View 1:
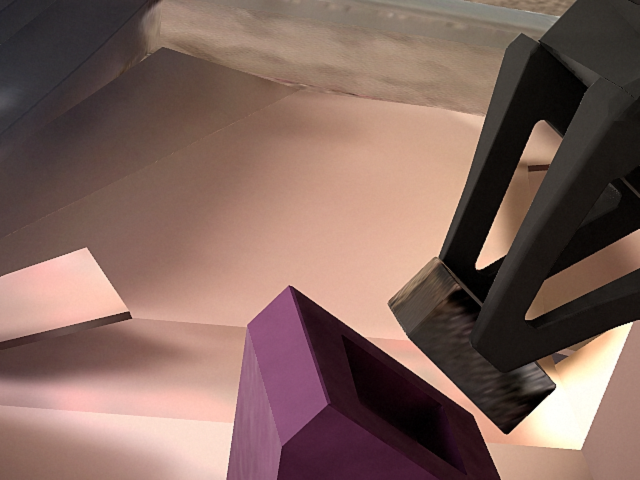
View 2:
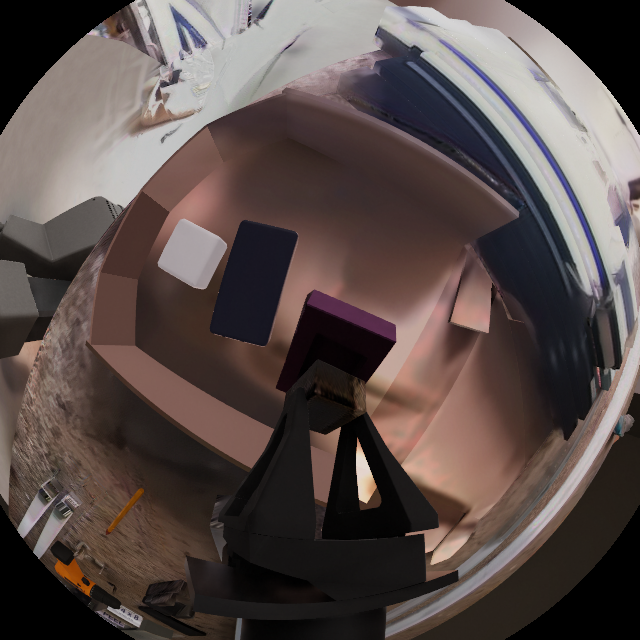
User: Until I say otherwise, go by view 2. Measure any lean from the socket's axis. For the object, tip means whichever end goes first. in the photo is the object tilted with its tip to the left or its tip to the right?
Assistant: left
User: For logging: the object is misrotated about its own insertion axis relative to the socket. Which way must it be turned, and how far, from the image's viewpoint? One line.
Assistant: counterclockwise 11 degrees
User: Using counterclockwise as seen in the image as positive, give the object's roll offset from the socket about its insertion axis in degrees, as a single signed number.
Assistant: -11
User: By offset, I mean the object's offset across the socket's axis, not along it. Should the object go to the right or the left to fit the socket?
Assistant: It should go to the right.
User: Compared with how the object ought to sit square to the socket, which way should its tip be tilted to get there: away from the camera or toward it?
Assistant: Away from the camera
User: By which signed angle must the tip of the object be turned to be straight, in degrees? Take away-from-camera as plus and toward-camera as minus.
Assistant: +8°
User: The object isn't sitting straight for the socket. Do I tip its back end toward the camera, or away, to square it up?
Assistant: Toward
